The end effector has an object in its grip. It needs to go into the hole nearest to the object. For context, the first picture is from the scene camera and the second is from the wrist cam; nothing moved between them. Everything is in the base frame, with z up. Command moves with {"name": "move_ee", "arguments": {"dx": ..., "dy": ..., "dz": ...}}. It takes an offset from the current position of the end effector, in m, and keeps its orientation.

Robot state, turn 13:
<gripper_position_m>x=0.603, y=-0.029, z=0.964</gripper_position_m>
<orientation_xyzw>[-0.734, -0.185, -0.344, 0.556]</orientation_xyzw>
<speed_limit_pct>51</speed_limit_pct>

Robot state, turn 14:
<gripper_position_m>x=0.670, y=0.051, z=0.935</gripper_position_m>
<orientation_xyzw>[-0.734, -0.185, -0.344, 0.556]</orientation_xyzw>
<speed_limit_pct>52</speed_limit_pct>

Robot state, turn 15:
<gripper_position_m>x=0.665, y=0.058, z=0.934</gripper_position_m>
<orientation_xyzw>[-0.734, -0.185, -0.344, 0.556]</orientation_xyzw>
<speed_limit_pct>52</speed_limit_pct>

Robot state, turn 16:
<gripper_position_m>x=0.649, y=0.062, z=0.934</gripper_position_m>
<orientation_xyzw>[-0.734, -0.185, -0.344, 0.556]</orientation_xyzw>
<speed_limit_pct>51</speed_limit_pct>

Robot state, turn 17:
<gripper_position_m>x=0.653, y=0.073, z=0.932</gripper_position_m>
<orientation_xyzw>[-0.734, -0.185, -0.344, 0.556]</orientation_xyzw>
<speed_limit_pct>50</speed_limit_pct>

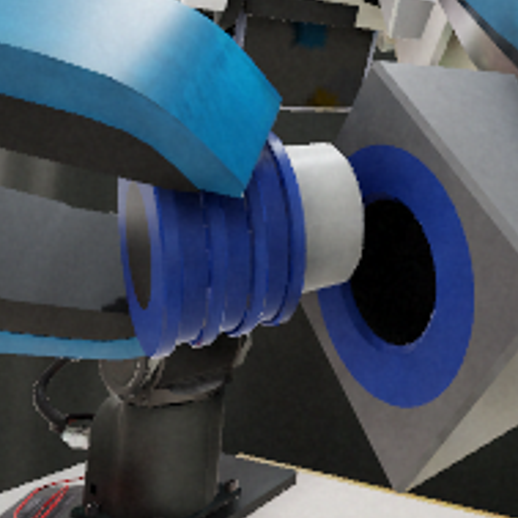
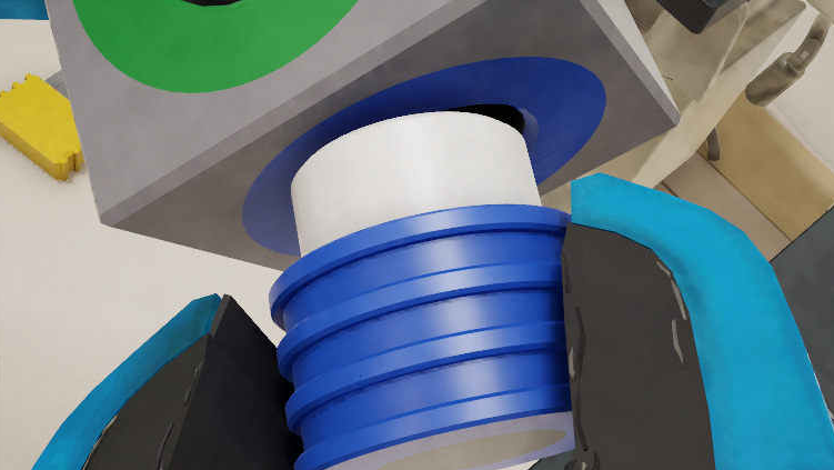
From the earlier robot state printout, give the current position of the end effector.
x=0.653, y=0.073, z=0.932
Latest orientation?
[-0.734, -0.185, -0.344, 0.556]
